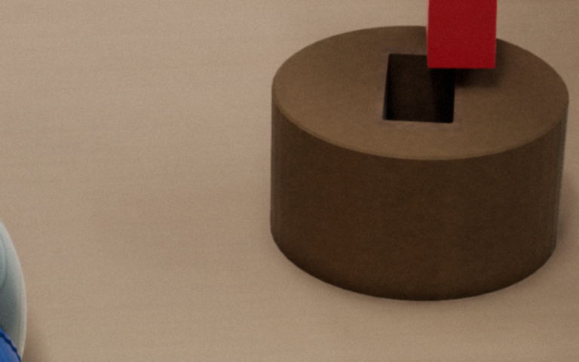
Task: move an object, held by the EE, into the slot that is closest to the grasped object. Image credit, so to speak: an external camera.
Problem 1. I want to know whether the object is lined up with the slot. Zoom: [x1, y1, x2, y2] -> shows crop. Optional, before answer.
[329, 0, 579, 250]
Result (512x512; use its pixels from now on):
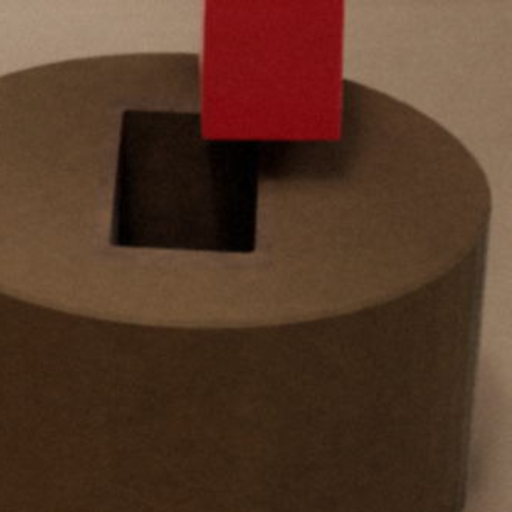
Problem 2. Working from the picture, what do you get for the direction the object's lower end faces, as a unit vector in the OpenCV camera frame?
[0.00, 0.93, 0.36]
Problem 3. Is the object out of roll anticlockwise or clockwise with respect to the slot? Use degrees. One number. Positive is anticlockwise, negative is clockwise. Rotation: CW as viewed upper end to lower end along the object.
2
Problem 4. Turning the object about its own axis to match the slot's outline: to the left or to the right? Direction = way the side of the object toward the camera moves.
Left
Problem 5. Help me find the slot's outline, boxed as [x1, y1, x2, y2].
[108, 109, 261, 253]
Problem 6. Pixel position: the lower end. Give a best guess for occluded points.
(267, 94)
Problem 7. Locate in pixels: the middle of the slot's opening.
(187, 179)
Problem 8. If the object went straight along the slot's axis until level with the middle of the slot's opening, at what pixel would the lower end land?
(265, 123)
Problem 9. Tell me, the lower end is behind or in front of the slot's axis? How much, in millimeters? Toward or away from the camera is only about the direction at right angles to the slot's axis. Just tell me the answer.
Behind, 17 mm
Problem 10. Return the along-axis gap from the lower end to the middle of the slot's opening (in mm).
4 mm
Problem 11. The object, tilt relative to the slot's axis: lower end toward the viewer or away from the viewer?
Toward
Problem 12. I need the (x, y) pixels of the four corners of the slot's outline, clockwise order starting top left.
(123, 109), (261, 116), (254, 253), (108, 245)
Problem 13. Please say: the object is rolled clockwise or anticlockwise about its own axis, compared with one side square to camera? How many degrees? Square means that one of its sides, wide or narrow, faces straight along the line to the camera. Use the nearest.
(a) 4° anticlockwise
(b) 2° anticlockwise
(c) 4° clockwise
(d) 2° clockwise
b
